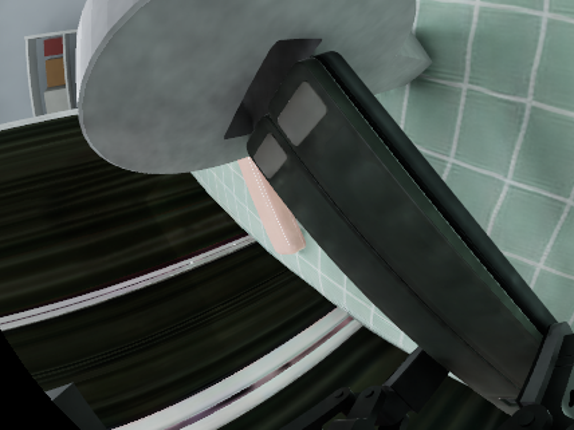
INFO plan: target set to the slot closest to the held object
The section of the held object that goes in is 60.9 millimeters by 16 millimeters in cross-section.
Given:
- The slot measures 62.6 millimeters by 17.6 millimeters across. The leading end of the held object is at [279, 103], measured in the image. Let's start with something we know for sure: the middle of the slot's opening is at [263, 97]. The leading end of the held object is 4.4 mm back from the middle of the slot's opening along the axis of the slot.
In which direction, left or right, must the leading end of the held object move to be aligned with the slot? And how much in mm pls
5 mm left
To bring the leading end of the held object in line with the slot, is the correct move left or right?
left
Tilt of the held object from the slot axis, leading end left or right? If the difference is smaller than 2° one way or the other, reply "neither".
left
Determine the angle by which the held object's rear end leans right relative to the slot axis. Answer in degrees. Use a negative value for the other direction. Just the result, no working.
10
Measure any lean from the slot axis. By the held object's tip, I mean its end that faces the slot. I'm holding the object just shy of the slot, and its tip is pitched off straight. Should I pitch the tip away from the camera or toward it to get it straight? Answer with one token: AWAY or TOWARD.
AWAY
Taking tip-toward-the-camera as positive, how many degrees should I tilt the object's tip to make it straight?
-6 degrees
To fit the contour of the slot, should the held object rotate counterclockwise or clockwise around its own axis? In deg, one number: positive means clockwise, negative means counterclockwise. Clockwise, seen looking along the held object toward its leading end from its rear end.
2
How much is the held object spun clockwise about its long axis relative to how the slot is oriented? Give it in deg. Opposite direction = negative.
-2
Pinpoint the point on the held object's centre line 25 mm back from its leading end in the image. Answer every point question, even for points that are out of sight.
[321, 158]
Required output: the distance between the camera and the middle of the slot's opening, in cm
11.2 cm
